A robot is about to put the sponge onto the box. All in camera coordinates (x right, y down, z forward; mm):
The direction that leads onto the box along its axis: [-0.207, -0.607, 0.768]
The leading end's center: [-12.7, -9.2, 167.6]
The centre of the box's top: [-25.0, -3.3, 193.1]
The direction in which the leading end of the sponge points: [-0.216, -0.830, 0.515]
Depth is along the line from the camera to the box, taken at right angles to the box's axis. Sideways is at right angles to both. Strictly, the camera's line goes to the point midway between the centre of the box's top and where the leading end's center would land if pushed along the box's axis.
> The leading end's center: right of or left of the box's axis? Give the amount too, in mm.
Right, 10.8 mm

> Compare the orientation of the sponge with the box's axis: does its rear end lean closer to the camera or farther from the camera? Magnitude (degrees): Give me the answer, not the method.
Farther, 19 degrees

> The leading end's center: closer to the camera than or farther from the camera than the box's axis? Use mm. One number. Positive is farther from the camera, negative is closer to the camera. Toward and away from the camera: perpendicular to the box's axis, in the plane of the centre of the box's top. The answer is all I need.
-19.3
